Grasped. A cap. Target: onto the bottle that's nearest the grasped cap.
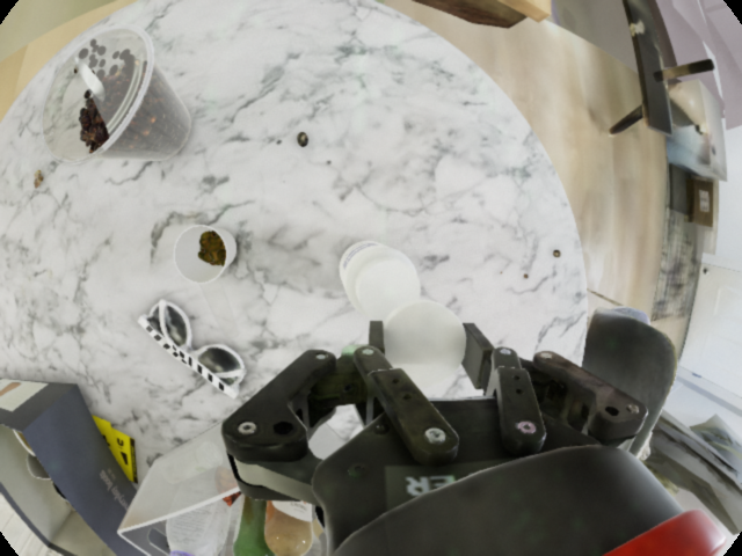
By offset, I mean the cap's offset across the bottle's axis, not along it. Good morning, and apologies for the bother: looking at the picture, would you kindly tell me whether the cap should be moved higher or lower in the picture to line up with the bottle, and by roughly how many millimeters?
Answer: Higher, by 20.5 mm

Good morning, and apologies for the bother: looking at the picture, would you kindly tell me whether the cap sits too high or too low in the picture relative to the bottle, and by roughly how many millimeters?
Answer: Too low, by 20.5 mm

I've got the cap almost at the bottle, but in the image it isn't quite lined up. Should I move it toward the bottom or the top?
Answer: top

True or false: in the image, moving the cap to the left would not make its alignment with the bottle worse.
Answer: True

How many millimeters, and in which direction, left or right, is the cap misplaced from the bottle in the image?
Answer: 9.5 mm, right

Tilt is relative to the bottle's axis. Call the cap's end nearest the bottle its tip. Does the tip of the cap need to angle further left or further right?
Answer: Further left

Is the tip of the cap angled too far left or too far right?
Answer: Too far right

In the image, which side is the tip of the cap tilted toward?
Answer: Right

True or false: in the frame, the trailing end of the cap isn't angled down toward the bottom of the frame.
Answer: True

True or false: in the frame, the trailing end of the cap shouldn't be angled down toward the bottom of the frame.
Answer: False

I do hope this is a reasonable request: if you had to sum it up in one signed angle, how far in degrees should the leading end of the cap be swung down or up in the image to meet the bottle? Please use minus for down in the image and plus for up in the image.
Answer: +9°
